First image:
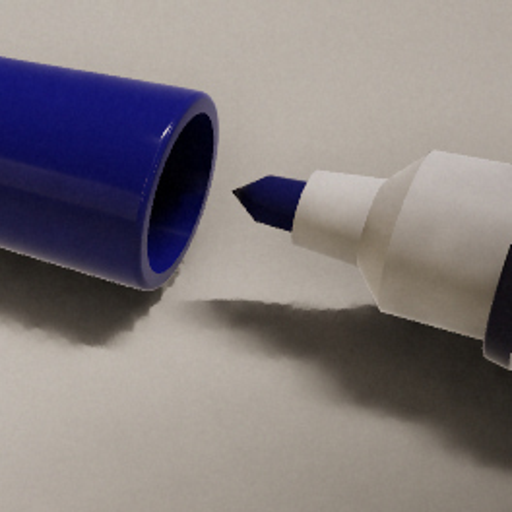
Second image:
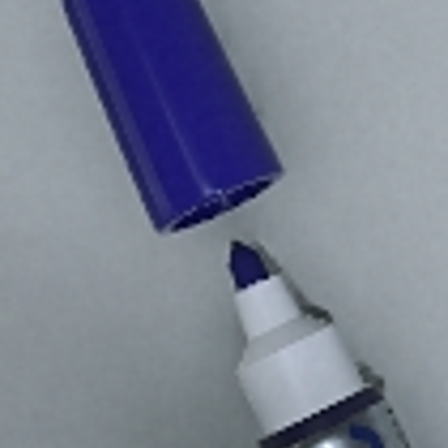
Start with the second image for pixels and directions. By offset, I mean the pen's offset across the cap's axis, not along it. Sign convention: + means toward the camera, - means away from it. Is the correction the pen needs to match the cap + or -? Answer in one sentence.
The correction is -.

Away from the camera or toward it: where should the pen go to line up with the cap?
Away from it

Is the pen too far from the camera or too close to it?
Too close to the camera, by 1.6 mm.
